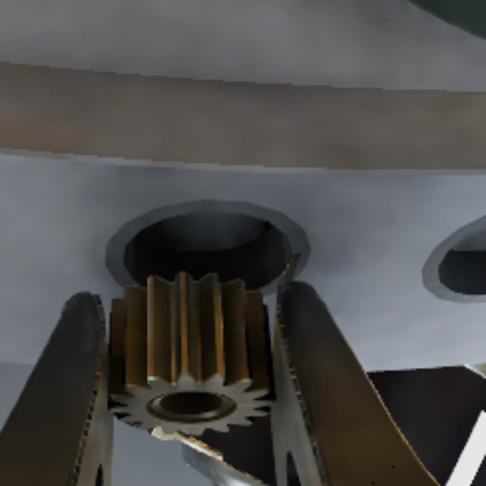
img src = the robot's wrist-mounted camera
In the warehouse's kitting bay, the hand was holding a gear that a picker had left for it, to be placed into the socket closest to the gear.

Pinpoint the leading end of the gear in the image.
(188, 309)

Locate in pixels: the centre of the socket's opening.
(207, 259)

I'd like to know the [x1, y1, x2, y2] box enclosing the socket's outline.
[123, 211, 292, 300]

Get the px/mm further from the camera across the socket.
4.3

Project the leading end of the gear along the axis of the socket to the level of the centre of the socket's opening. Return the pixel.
(186, 268)

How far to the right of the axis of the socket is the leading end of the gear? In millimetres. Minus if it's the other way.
-3

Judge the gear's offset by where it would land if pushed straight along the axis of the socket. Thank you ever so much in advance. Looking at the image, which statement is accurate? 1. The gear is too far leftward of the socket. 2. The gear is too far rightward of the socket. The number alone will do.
1

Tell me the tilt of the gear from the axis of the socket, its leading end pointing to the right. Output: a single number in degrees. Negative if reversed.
1

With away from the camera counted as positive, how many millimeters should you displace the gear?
-2 mm
